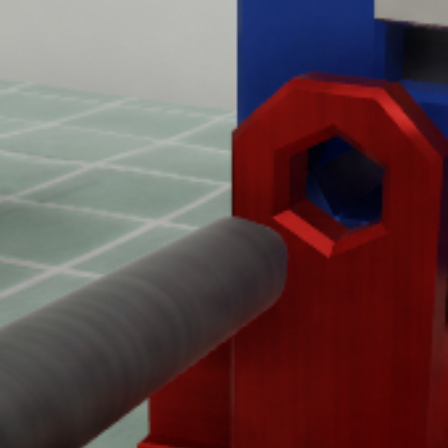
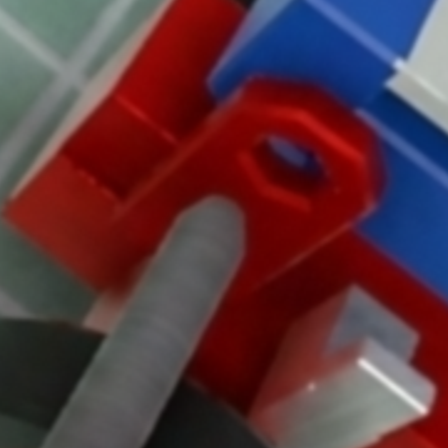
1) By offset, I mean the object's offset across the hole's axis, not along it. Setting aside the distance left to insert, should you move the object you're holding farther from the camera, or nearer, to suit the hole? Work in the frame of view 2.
Nearer
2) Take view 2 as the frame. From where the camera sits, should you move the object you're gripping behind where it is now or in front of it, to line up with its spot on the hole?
In front
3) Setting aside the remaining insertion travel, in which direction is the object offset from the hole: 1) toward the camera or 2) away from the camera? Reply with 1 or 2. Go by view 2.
2
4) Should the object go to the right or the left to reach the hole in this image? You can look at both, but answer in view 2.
The right
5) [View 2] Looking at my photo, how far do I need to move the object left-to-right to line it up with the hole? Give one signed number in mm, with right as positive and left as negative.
+3.9 mm
